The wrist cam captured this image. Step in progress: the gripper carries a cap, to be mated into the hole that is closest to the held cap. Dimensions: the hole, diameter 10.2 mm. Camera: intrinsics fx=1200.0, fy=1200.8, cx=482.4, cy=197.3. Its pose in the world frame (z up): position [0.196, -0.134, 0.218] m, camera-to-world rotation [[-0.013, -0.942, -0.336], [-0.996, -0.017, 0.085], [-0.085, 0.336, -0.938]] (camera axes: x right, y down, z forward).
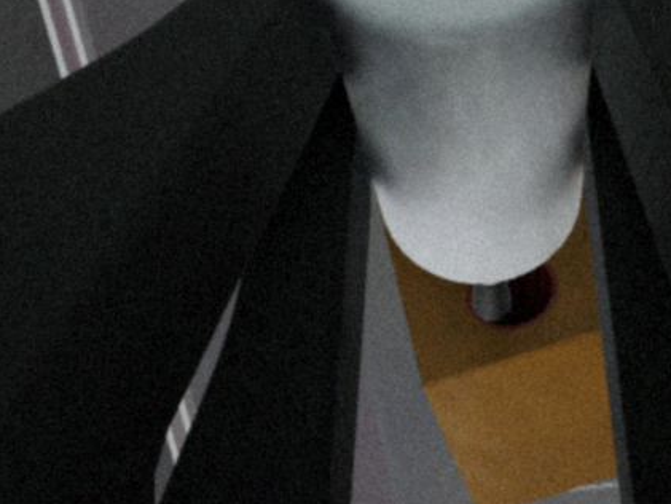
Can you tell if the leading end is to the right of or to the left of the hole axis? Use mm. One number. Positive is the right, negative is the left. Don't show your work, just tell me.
-2.6
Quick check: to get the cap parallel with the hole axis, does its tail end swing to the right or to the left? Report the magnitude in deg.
4 deg left
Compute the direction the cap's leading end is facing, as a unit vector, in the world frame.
[-0.70, 0.03, -0.71]
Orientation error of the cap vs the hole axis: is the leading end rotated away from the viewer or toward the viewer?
away
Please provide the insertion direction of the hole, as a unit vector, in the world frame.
[-0.84, -0.13, -0.52]
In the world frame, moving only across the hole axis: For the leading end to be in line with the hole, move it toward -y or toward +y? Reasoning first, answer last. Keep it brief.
Move to the right ≈ 2.6 mm, along [0.26, -0.95, -0.19]
Move away from the viewer ≈ 5.0 mm, along [0.47, 0.29, -0.83]
y: 2.6 × -0.95 + 5.0 × 0.29 = -1.0 mm
So: -y
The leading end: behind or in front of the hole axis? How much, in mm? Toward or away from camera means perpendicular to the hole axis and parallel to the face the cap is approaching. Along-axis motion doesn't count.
5.0 mm in front
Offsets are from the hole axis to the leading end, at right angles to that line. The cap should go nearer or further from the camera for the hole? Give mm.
Further, 5.0 mm.
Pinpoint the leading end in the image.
x=492, y=303
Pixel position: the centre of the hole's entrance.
x=511, y=290
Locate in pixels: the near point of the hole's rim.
x=522, y=324
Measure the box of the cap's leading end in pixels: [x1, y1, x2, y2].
[472, 284, 511, 321]
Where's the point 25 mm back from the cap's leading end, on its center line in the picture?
x=483, y=215
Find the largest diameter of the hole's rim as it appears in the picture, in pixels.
84
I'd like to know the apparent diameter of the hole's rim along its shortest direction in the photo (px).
68
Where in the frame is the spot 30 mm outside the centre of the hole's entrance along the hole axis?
x=464, y=127
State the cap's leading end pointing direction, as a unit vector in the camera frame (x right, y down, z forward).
[0.04, 0.42, 0.91]
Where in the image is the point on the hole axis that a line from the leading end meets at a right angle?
x=503, y=263
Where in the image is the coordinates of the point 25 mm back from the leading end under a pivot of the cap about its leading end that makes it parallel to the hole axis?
x=448, y=164
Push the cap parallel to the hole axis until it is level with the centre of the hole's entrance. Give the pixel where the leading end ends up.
x=500, y=329
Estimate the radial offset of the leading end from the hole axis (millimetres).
5.6
